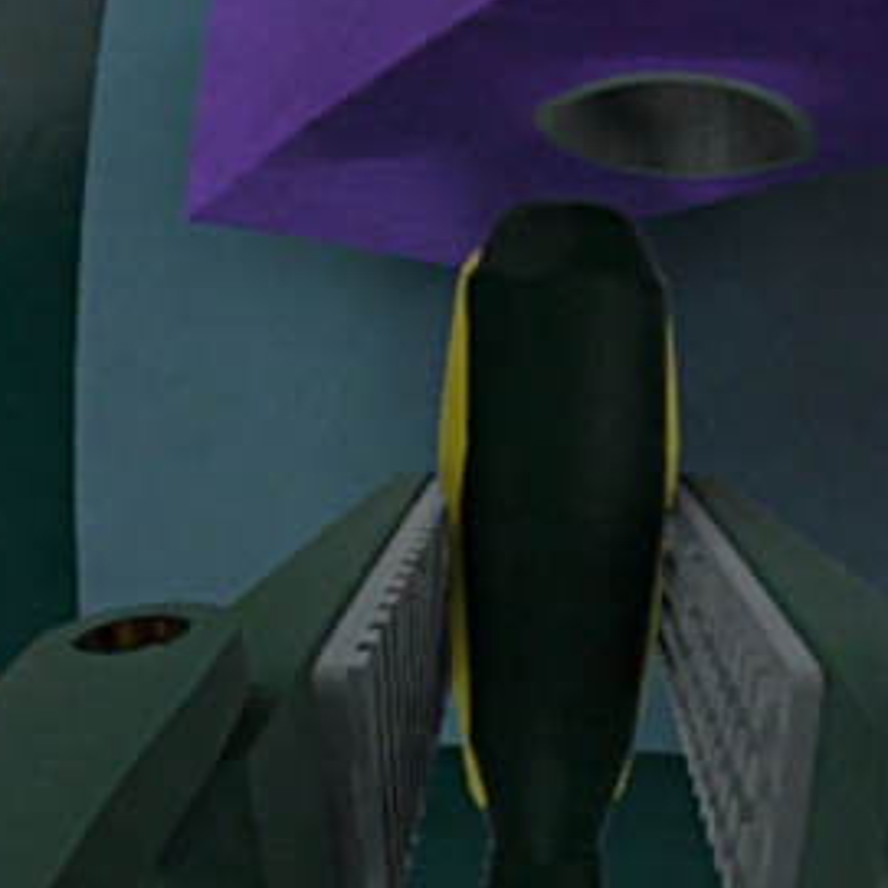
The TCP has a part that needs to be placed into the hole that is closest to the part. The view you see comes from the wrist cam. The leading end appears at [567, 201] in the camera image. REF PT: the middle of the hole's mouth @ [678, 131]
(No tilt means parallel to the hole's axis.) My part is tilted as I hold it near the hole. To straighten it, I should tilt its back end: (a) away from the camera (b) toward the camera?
b

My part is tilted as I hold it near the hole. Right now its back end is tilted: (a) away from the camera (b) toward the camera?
a

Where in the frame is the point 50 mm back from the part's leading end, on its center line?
[552, 629]

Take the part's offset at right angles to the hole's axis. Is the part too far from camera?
No

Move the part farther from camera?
Yes

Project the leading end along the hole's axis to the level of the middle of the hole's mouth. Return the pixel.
[570, 117]

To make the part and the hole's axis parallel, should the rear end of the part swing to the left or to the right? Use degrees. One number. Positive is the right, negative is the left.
0

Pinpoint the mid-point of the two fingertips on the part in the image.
[556, 569]
